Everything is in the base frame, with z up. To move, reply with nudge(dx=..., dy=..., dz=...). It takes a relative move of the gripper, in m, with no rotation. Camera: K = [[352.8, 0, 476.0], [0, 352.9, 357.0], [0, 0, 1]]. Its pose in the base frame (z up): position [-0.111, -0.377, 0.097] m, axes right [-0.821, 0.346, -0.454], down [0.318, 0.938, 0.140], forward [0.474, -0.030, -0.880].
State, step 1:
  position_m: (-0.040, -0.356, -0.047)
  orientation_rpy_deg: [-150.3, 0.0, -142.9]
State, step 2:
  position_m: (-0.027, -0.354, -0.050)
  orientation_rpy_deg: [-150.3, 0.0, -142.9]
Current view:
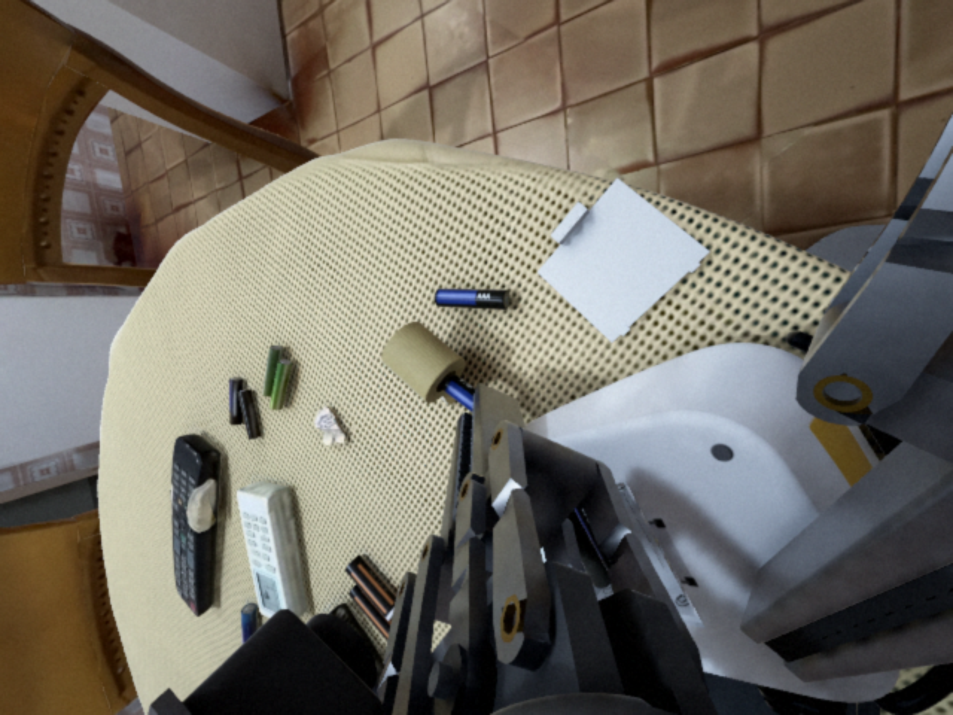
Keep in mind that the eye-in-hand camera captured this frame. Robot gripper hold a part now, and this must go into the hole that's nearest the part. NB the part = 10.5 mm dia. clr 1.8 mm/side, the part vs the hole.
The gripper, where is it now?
(-0.027, -0.354, -0.050)
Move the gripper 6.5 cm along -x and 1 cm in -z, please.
nudge(dx=-0.065, dy=0.000, dz=-0.010)
